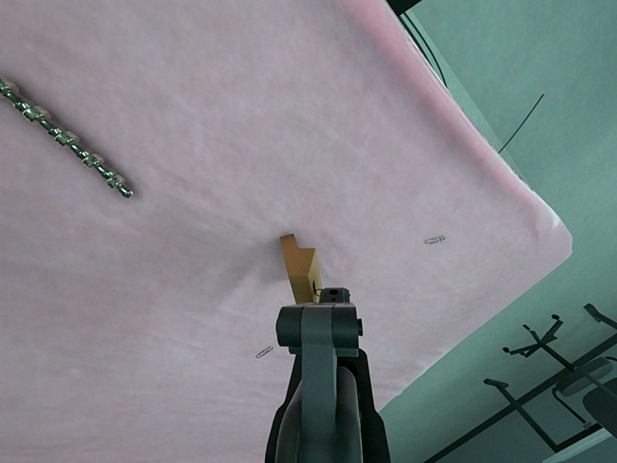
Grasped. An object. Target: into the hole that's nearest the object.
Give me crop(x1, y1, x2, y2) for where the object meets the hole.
crop(270, 240, 370, 340)
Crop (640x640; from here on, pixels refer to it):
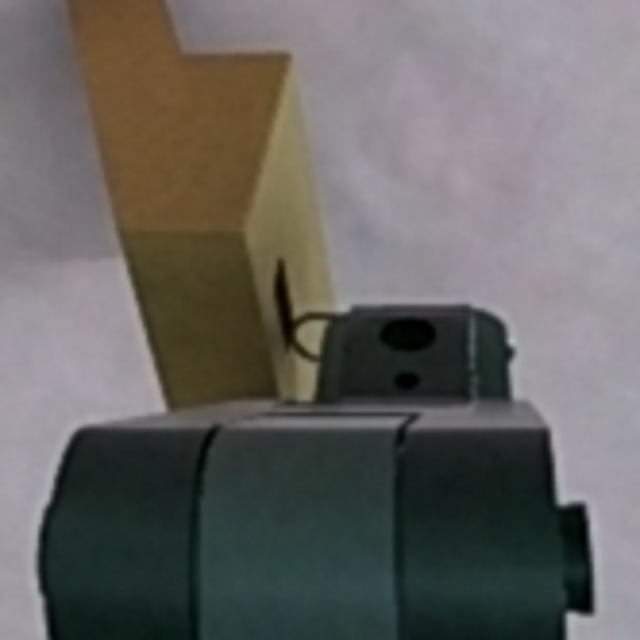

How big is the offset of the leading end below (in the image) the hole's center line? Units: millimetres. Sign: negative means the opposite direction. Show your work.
Leading end at [289, 336], hole at [284, 305]
Gap along the axis ≈ 1.1 mm
Pushed straight in, it lands at [280, 336]
Its miss has a component of 31.2 px down in the image
Scale that way ≈ 8.05 px/mm
Offset = 31.2 / 8.05 = 3.9 mm
So: 3.9

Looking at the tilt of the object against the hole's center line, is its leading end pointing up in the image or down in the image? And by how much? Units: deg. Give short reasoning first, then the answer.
Leading end at [289, 336]
20 mm back along its center line: [446, 344]
If it were straight, that would be at [446, 342]
The difference has a component of 1.9 px down in the image
At about 8.39 px/mm, that's 1.9 / 8.39 = 0.2 mm
Its rear end leans asin(0.2 / 20) = 1° that way, so its leading end points up in the image
So: 1 degree up

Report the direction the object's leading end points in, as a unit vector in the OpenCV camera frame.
[-0.97, 0.03, 0.25]

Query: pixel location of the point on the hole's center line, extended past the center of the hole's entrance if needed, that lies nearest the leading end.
[292, 305]
